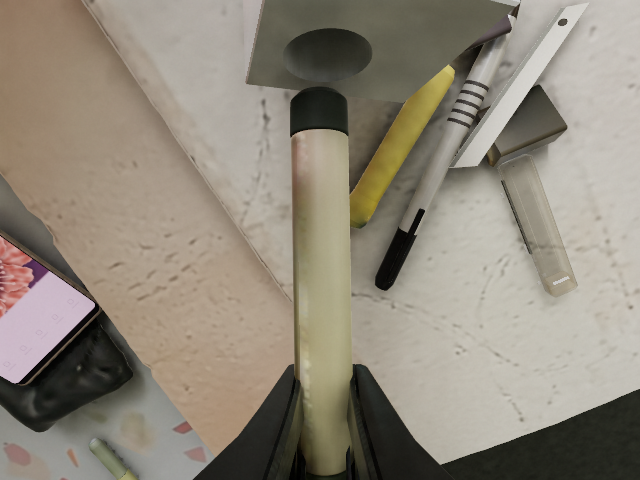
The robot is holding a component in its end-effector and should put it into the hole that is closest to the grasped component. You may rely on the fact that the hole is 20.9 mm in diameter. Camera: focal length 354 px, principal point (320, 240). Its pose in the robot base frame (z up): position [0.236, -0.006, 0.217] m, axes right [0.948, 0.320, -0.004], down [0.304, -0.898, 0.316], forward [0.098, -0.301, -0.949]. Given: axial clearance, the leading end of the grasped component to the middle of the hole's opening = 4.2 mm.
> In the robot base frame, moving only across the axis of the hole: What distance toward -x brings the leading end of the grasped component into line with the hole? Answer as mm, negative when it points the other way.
-0.9
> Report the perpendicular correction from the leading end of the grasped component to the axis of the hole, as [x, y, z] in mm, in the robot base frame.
[0.9, 4.3, 8.6]
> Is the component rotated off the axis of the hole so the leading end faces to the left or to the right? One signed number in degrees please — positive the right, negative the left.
1
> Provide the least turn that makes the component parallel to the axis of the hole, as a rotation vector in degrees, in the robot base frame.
[-3, -1, 1]
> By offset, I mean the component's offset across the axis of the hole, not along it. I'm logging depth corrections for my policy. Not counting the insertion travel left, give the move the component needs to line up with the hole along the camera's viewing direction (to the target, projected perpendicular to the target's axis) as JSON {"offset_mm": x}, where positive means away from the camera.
{"offset_mm": -9.3}
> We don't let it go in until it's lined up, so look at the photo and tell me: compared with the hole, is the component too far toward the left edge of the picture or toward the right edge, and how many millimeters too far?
Toward the left edge, 2.5 mm
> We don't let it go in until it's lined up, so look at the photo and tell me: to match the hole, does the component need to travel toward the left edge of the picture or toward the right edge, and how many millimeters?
Toward the right edge, 2.5 mm
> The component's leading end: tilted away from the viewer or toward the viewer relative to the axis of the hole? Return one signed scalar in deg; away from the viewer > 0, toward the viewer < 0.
-3
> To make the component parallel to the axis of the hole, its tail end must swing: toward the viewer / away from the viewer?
toward
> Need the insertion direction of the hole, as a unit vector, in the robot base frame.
[-0.33, 0.86, -0.39]
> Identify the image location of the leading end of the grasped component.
(318, 95)
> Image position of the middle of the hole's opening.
(327, 58)
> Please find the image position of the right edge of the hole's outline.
(372, 55)
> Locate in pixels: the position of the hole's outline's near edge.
(326, 28)
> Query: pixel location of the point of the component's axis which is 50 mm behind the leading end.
(321, 289)
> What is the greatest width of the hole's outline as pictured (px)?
90 px
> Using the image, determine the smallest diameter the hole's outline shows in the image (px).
53 px
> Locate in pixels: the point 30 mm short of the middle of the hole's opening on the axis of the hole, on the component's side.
(332, 185)
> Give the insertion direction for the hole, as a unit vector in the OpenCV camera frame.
[-0.04, -1.00, 0.08]
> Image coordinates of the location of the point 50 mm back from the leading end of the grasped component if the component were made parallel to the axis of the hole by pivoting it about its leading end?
(326, 290)
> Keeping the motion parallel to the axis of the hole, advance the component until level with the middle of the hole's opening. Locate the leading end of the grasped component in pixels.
(318, 80)
